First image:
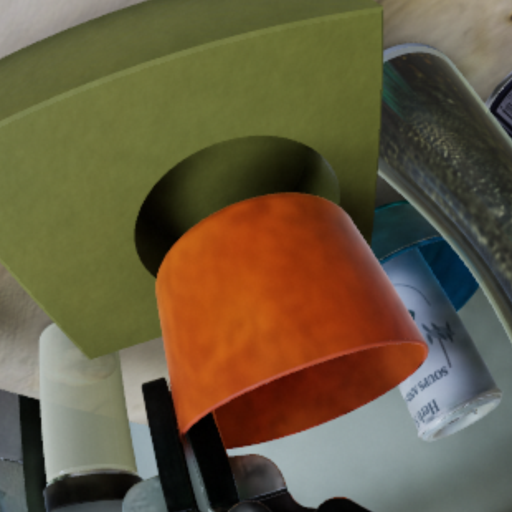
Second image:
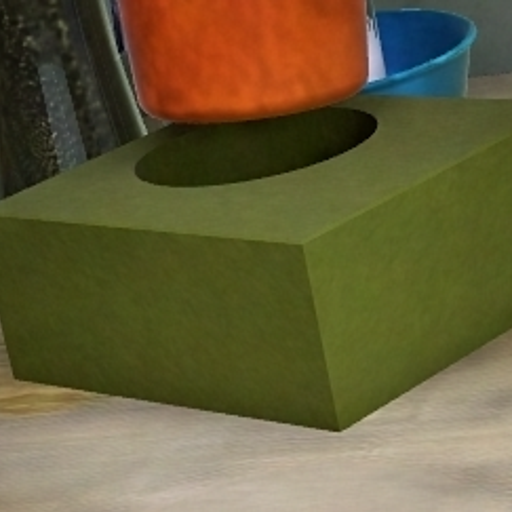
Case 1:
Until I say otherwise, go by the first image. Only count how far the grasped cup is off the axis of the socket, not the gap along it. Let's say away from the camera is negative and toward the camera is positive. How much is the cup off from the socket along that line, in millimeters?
-3.6 mm
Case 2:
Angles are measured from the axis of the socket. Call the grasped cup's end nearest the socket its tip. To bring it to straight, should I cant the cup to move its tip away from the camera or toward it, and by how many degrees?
Tip away from the camera, 6.5°
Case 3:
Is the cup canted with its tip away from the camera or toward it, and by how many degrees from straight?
Tip toward the camera, 6.5°
